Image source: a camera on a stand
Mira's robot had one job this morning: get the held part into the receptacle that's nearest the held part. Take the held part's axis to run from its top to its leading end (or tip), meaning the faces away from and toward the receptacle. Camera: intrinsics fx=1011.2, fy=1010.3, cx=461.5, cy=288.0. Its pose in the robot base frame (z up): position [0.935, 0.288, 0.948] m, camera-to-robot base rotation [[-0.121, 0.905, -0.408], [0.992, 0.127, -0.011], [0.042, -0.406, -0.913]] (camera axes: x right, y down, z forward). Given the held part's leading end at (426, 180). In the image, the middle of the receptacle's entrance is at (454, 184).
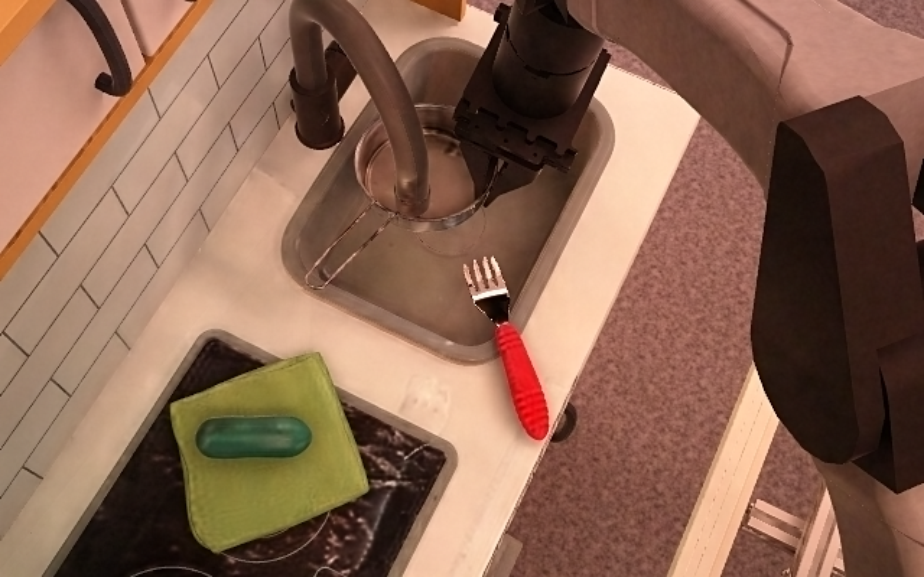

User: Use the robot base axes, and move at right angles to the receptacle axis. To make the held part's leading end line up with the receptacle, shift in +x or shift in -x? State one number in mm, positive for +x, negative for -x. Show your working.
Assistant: Move right ≈ 20.4 mm, along [-0.09, 1.00, 0.00]
Move away from the camera ≈ 0.2 mm, along [-1.00, -0.09, 0.00]
x: 20.4 × -0.09 + 0.2 × -1.0 = -2.0 mm
Answer: -2.0
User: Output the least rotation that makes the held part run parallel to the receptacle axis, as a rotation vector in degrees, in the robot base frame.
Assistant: [-1, 4, 0]
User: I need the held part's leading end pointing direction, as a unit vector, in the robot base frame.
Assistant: [0.07, 0.01, -1.00]
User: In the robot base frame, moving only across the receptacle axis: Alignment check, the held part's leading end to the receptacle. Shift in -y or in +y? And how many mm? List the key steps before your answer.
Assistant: Move right ≈ 20.4 mm, along [-0.09, 1.00, 0.00]
Move away from the camera ≈ 0.2 mm, along [-1.00, -0.09, 0.00]
y: 20.4 × 1.0 + 0.2 × -0.09 = 20.4 mm
Answer: +y, 20.4 mm
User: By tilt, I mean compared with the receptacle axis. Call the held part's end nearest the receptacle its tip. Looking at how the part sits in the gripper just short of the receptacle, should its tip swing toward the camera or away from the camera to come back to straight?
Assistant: Its tip should swing 4° away from the camera.
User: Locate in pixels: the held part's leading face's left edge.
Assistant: (363, 177)
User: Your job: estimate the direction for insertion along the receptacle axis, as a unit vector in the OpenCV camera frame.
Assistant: [-0.04, 0.41, 0.91]
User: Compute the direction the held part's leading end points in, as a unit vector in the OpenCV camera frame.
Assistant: [-0.04, 0.47, 0.88]
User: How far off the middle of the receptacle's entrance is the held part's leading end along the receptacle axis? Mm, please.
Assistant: 4.9 mm
